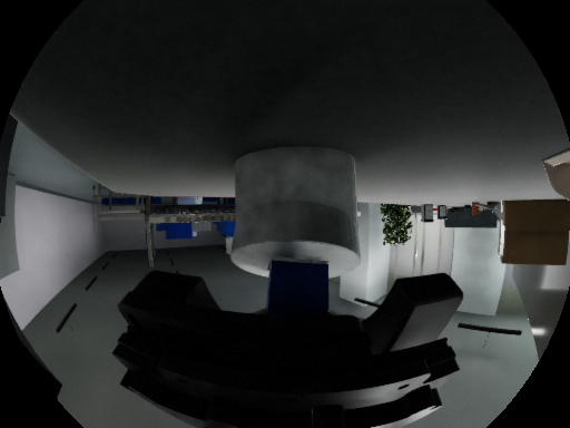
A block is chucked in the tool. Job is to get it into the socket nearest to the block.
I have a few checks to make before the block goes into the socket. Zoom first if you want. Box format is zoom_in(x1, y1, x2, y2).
zoom_in(240, 220, 360, 340)
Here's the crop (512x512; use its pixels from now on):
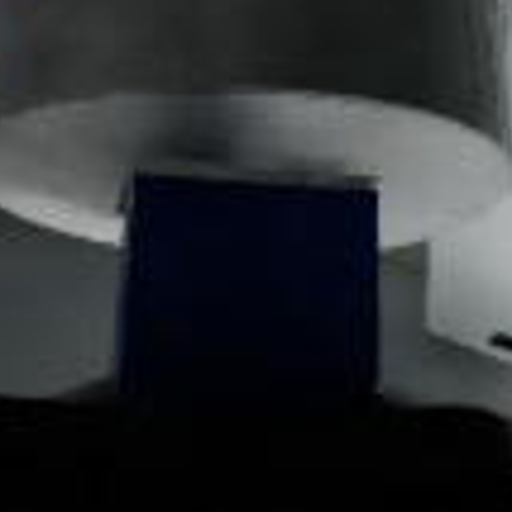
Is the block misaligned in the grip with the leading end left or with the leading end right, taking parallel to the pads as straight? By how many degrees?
Right, 1°
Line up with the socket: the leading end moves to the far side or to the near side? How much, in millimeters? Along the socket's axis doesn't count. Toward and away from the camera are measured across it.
Can't tell exactly from this view: somewhere between 4.0 mm to the near side and 10.0 mm to the far side. I'd look again from closer, or from another side.
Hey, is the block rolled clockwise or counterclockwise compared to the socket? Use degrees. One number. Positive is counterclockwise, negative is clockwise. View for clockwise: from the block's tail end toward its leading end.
4
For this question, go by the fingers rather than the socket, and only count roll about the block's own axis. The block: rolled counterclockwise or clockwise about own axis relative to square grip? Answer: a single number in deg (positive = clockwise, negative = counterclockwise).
10
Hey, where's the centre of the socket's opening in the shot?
(235, 200)
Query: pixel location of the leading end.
(238, 213)
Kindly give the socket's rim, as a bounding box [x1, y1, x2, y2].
[111, 152, 382, 234]
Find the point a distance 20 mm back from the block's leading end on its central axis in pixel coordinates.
(234, 310)
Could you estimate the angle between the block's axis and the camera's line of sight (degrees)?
74°
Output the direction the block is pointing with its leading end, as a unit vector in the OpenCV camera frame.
[0.05, -0.85, 0.52]
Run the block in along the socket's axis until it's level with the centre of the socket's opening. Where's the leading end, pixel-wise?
(238, 201)
